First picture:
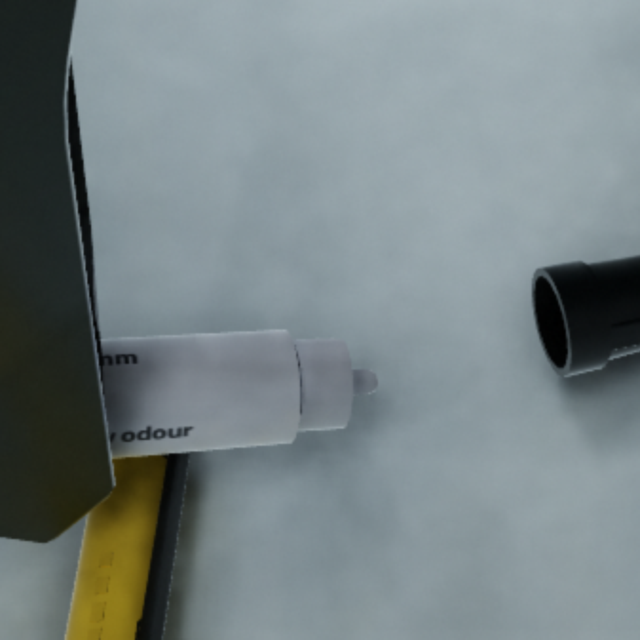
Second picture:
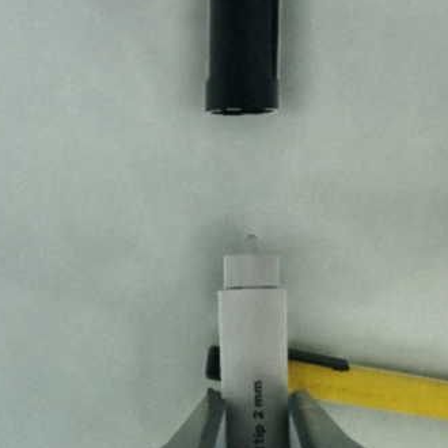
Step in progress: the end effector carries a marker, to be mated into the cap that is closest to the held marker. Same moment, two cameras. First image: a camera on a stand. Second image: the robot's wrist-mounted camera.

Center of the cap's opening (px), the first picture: [550, 322]
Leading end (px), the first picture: [377, 381]
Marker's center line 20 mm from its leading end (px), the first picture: [237, 391]
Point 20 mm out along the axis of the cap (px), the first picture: [420, 352]
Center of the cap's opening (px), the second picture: [242, 112]
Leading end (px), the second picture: [251, 234]
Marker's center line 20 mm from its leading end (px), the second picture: [254, 319]
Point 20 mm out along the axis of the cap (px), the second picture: [244, 204]
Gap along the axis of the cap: 26.9 mm
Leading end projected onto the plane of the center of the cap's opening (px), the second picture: [249, 112]
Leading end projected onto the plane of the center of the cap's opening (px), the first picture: [553, 339]

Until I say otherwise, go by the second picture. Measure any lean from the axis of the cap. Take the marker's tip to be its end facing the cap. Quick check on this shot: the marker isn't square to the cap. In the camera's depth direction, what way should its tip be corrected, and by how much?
Toward the camera, 14°

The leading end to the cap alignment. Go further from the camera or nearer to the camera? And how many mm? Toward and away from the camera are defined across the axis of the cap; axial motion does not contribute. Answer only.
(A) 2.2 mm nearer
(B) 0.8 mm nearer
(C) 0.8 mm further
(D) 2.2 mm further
A

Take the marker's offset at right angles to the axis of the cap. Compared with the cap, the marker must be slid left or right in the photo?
Left
